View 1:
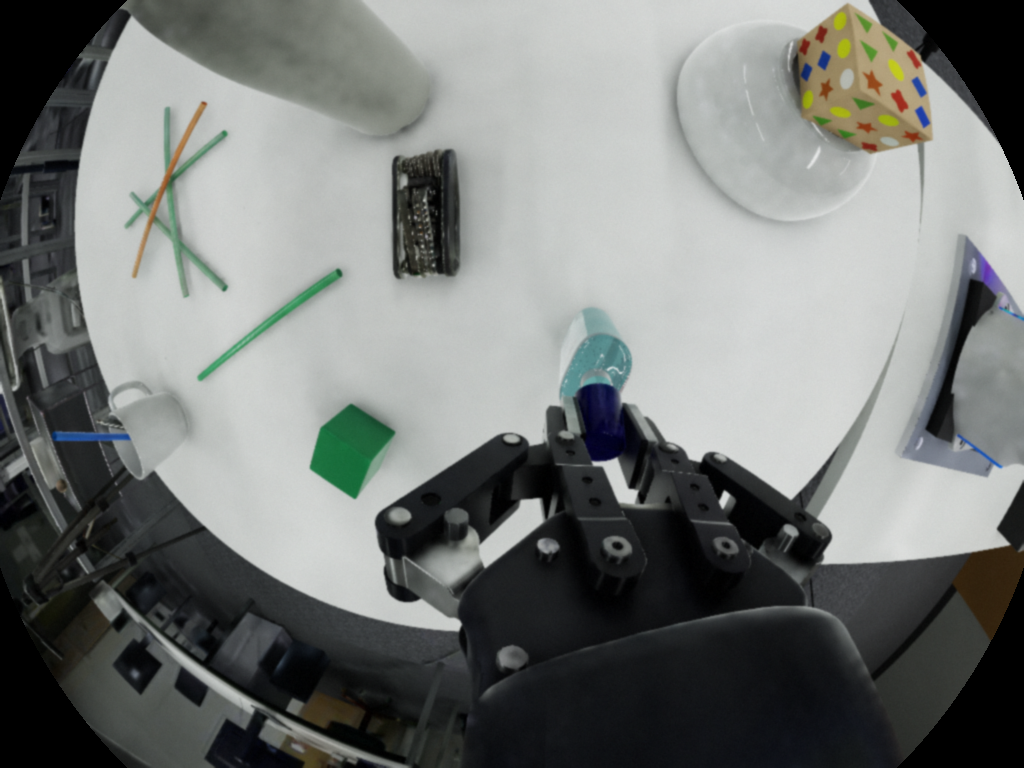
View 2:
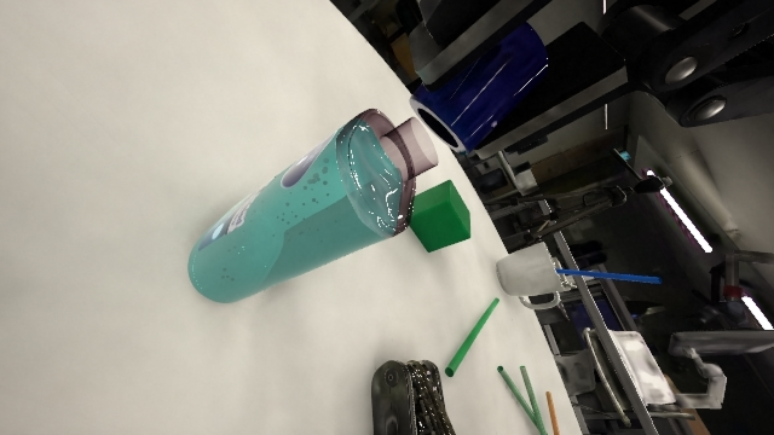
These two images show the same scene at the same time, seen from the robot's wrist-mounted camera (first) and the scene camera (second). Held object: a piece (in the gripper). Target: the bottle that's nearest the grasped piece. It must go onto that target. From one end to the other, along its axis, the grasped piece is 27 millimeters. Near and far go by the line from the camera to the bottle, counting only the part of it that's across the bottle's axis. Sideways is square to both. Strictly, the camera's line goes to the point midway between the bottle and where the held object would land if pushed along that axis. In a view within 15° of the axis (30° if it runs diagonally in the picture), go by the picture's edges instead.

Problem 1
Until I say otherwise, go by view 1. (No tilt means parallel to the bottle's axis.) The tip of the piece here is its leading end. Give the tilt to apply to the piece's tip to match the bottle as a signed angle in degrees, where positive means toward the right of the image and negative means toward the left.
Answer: -7°

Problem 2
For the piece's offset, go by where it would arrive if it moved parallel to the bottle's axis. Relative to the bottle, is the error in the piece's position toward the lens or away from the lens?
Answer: Away from the lens

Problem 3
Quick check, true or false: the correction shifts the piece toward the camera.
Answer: True

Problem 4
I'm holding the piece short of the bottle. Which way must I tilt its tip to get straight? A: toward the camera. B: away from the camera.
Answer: B
